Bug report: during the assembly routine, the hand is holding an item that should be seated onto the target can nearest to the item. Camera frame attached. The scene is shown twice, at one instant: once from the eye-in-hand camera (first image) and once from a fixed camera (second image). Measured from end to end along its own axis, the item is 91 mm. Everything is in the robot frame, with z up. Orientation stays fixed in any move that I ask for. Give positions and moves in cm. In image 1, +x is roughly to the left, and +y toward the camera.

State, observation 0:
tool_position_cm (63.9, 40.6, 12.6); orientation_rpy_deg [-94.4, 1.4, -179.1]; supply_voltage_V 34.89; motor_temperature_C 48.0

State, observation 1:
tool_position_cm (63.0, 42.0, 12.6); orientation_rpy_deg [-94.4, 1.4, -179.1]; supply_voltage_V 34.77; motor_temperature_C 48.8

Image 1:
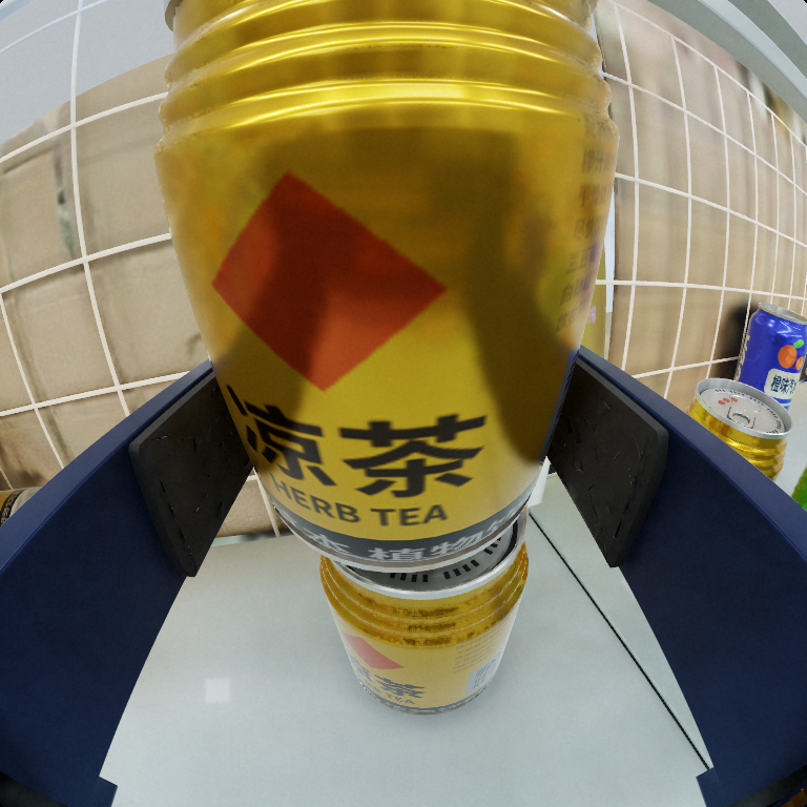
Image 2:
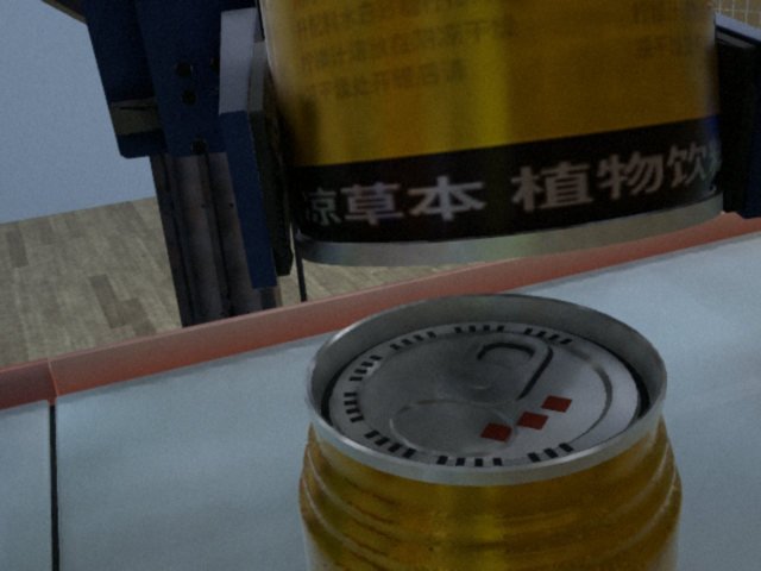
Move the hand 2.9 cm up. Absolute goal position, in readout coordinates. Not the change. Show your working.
Now at (63.0, 42.0, 12.6)
Move by (0.0, 0.0, 2.9)
x: 63.0 + 0.0 = 63.0
y: 42.0 + 0.0 = 42.0
z: 12.6 + 2.9 = 15.5
Answer: (63.0, 42.0, 15.5)

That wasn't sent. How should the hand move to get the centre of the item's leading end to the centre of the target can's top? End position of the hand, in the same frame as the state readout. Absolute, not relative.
(62.5, 41.7, 10.4)

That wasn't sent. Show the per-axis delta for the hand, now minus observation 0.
(-0.9, 1.4, 0.0)
